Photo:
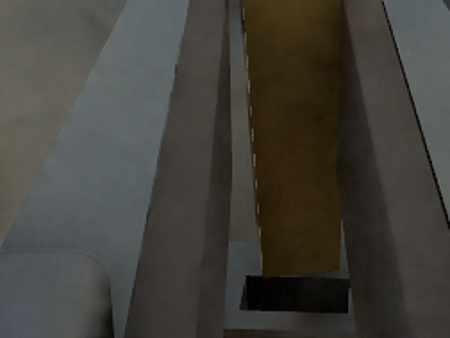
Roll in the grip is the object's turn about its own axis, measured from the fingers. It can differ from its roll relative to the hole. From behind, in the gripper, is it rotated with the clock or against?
against
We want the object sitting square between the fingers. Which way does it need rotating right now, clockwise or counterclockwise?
It needs rotating clockwise, by 8°.
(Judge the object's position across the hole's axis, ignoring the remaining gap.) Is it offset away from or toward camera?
Away
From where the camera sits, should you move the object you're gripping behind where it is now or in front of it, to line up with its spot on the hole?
In front
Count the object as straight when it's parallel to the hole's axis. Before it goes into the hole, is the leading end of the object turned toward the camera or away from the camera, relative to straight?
away
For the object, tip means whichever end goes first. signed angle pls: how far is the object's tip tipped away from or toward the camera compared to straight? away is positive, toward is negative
+11°
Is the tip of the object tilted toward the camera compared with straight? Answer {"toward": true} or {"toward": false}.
{"toward": false}
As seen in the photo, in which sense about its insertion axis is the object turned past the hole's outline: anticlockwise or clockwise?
anticlockwise
